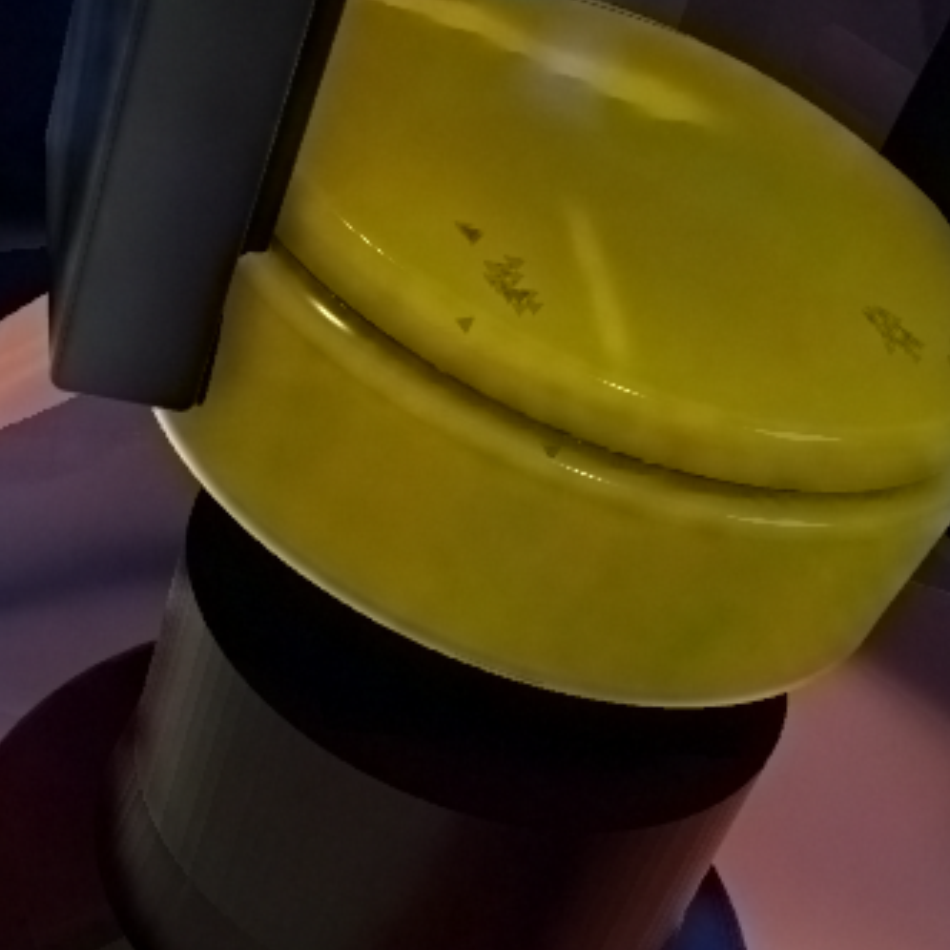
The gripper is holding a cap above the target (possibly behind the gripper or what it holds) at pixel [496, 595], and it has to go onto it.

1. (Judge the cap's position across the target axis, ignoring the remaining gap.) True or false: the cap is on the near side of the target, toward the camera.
False
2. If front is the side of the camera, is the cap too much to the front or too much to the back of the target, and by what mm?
Too much to the back, 4.8 mm.
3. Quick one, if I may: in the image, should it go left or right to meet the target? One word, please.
right
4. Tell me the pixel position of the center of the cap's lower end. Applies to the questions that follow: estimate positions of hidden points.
[526, 416]
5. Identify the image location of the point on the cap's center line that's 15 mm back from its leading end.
[644, 162]
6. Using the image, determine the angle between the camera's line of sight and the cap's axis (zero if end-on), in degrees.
58.7 deg
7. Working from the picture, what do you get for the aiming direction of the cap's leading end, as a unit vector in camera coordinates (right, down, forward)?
[-0.35, 0.74, 0.57]
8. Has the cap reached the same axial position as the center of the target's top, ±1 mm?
No
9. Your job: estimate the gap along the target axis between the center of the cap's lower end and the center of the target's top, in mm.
7.6 mm
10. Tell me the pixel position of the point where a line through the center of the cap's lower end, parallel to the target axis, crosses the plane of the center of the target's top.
[482, 531]
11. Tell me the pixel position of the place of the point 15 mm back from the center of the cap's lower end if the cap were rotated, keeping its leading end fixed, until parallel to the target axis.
[627, 155]
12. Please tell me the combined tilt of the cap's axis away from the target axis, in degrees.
3.3 deg
